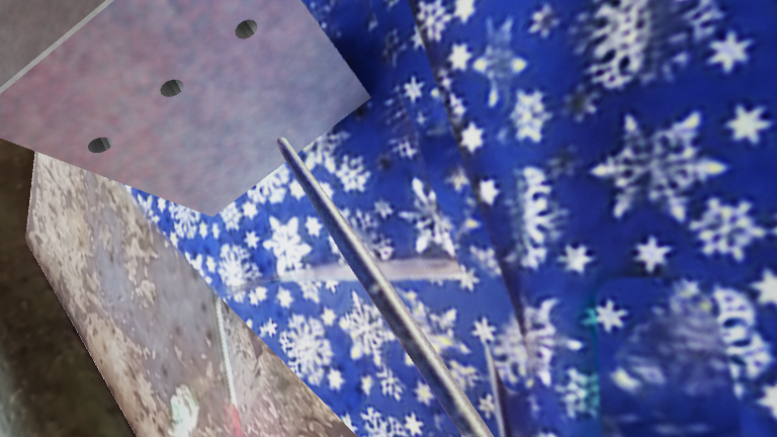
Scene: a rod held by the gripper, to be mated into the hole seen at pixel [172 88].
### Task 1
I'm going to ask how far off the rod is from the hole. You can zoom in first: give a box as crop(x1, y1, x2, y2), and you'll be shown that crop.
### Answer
crop(150, 40, 430, 320)
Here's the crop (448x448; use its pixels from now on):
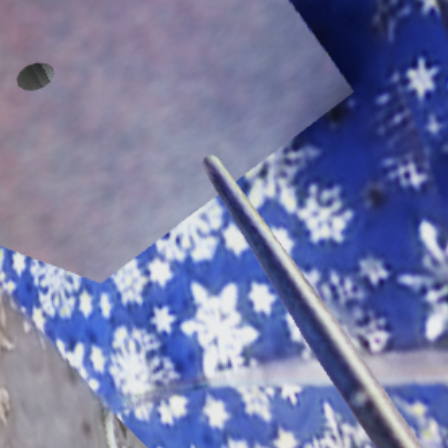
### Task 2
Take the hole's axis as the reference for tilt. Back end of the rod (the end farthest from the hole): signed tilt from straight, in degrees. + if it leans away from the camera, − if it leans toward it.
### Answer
4°
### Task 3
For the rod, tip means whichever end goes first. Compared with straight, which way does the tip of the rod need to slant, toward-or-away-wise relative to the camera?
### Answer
Away from the camera
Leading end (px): (205, 155)
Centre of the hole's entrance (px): (35, 76)
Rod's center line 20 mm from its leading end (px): (284, 275)
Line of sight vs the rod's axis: 63°
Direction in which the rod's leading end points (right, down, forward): [-0.55, -0.80, 0.25]
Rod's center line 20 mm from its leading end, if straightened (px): (279, 273)
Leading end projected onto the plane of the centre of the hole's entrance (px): (128, 32)
